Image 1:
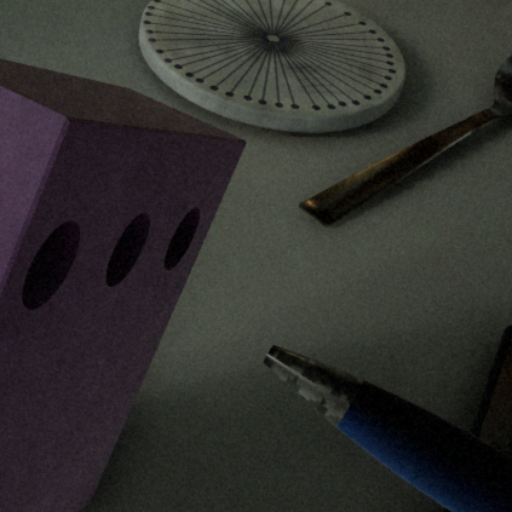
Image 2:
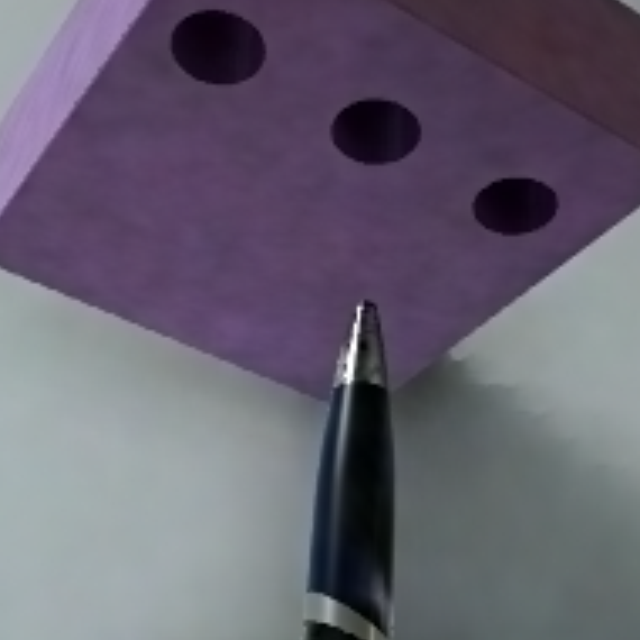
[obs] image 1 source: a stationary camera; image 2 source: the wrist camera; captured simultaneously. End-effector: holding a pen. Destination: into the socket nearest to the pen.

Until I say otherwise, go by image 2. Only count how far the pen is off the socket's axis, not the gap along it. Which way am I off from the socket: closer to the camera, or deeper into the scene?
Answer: Deeper into the scene.

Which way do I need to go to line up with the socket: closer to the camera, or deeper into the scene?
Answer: Closer to the camera.

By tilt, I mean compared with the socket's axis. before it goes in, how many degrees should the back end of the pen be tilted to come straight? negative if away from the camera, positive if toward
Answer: +5°

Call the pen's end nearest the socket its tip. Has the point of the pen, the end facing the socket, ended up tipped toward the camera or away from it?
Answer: Toward the camera
